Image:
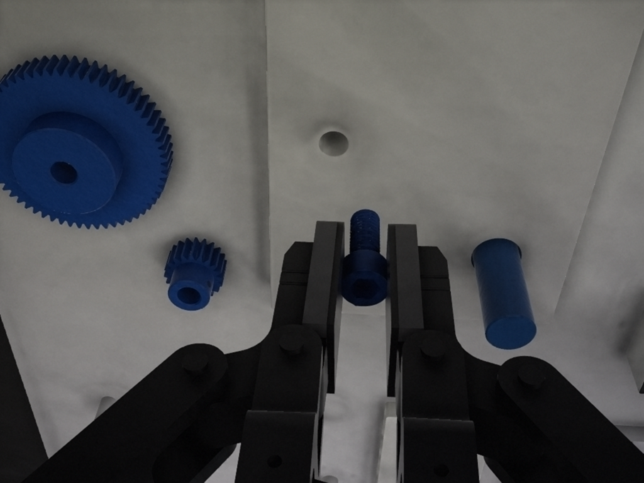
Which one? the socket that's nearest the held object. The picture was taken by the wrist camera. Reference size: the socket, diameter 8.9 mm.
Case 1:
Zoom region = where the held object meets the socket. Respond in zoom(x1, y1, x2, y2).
zoom(190, 20, 470, 300)
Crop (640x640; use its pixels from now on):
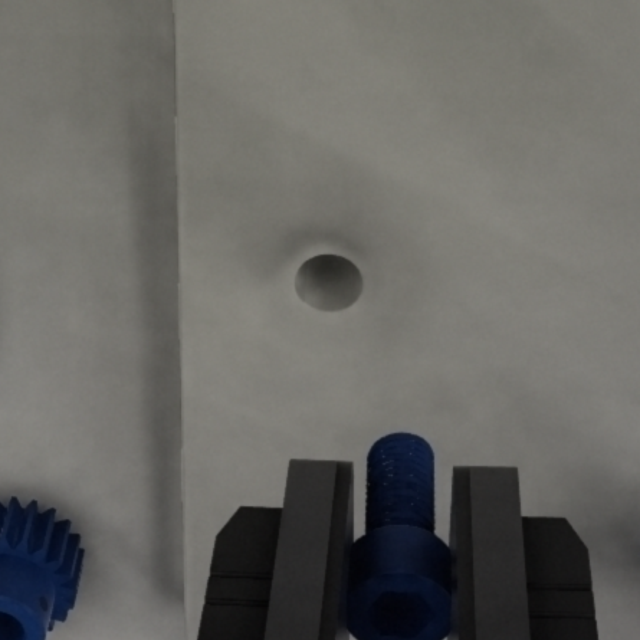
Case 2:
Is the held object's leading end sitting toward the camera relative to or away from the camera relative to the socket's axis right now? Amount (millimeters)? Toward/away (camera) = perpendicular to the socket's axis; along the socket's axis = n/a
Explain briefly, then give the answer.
Leading end at (400, 457), socket at (328, 284)
Gap along the axis ≈ 41.1 mm
Pushed straight in, it lands at (401, 268)
Its miss has a component of 18.6 px toward the camera
Scale that way ≈ 6.32 px/mm
Offset = 18.6 / 6.32 = 2.9 mm
Answer: toward, 2.9 mm
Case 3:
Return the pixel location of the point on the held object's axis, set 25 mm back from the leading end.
(399, 605)
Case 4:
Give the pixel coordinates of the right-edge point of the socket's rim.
(361, 285)
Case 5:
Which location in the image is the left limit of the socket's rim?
(295, 283)
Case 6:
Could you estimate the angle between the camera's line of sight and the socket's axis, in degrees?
33°
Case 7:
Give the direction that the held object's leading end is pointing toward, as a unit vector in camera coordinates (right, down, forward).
[0.05, -0.65, 0.76]
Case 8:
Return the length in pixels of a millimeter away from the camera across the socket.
6.3
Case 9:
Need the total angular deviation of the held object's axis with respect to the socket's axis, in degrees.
1°
